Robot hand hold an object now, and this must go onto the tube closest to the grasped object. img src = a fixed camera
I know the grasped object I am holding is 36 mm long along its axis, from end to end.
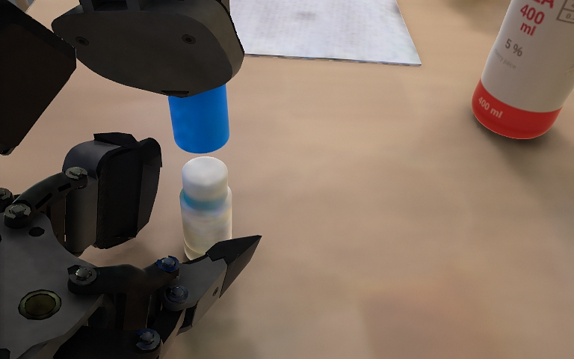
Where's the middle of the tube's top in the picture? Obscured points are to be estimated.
[204, 170]
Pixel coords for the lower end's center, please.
[202, 135]
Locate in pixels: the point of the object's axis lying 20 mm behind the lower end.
[197, 98]
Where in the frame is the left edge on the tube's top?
[181, 171]
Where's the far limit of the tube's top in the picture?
[204, 154]
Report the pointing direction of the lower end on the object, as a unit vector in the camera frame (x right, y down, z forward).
[-0.03, 0.72, 0.69]
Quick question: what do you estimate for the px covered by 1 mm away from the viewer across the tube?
1.4
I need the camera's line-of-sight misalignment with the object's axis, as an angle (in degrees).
51°
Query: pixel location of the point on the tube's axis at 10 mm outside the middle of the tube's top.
[204, 154]
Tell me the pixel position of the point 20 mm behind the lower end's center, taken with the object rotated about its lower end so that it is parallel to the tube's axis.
[200, 99]
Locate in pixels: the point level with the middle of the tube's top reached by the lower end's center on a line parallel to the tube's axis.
[203, 169]
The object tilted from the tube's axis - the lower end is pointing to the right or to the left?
right
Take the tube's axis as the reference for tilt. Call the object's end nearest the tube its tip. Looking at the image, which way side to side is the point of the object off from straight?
Right
